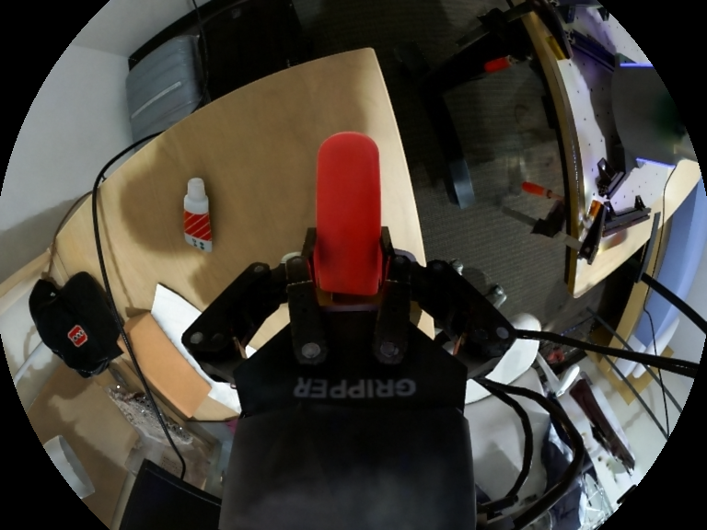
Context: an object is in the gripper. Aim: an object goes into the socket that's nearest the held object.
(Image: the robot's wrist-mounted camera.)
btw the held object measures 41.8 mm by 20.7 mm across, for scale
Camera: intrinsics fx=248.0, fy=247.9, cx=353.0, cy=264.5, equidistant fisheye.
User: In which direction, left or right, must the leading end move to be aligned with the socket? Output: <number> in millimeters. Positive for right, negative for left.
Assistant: +8.8
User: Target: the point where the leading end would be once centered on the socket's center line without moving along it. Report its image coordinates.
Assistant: (361, 285)
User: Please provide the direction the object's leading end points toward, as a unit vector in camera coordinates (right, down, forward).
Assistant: [0.00, 0.80, 0.60]
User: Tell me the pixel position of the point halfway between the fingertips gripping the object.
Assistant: (348, 238)
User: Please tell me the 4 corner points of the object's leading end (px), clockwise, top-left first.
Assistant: (325, 272), (378, 277), (377, 296), (318, 290)
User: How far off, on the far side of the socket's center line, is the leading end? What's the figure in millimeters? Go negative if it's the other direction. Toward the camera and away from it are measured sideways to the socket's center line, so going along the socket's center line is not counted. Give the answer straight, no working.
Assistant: +1.8
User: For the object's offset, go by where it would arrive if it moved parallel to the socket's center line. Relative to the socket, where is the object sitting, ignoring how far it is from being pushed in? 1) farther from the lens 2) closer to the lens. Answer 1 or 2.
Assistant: 1
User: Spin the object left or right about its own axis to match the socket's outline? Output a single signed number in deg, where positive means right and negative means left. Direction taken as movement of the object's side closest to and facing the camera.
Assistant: +11
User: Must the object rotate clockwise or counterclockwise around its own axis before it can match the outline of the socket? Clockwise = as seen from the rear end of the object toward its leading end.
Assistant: counterclockwise
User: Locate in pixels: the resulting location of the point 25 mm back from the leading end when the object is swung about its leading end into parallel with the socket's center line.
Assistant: (349, 257)
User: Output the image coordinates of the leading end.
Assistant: (349, 284)
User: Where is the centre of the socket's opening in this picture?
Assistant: (361, 290)
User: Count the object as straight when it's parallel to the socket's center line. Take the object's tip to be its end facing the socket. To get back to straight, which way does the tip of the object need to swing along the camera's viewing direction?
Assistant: Away from the camera
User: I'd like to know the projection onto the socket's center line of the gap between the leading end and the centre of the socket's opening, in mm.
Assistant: 5.0
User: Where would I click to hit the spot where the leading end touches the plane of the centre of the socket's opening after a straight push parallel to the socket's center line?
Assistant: (349, 288)
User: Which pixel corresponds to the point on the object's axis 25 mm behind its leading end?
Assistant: (349, 256)
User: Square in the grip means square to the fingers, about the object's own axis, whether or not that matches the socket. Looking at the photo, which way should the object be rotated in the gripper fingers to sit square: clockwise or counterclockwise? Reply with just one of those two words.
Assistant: counterclockwise
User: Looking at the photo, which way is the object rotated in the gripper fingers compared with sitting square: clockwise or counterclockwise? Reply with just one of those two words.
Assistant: clockwise
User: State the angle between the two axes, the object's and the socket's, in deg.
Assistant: 4
